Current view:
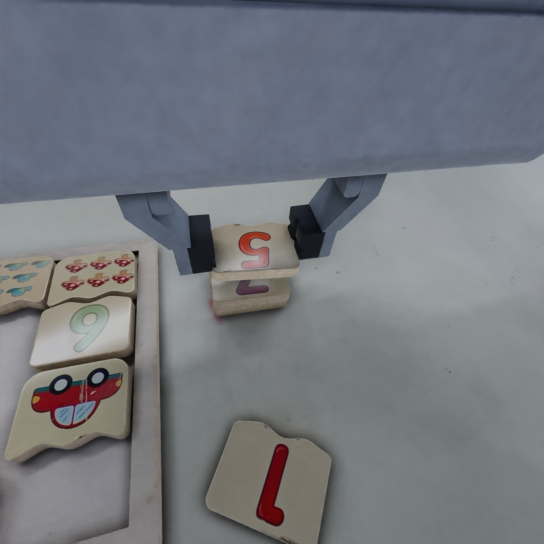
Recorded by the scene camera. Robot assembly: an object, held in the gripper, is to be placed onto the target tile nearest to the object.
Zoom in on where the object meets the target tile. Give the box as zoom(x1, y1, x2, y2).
zoom(190, 220, 350, 380)
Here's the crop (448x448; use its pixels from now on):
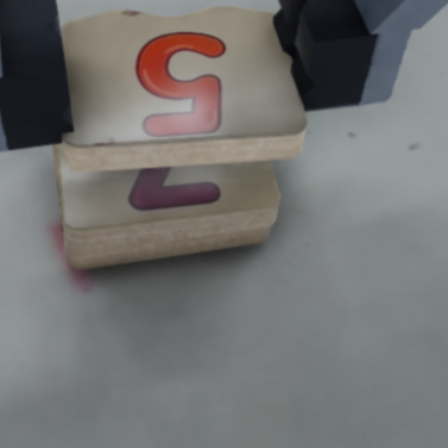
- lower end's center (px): (178, 95)
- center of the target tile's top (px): (163, 151)
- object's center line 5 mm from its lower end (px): (179, 73)
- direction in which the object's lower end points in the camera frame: [-0.06, 0.63, 0.78]
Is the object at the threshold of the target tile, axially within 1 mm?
no
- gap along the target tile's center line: 13.4 mm
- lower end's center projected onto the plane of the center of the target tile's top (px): (177, 149)
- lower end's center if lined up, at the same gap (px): (163, 97)
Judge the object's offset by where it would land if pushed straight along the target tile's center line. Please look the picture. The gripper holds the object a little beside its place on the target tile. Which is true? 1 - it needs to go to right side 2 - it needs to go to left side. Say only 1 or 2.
2
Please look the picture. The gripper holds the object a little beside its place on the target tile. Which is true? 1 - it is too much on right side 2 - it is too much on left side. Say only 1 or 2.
1
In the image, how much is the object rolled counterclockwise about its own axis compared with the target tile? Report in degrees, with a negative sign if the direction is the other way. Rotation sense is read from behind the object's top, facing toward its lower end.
-3.8
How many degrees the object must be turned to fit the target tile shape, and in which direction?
3.8° counterclockwise
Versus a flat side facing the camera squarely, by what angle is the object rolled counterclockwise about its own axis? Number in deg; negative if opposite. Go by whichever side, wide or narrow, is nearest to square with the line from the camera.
+6.3
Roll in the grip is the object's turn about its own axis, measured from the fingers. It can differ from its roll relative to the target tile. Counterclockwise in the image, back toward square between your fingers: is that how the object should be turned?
Yes
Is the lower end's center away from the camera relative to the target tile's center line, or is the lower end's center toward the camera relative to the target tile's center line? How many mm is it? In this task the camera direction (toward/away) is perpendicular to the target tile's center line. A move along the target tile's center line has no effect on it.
away, 0.5 mm
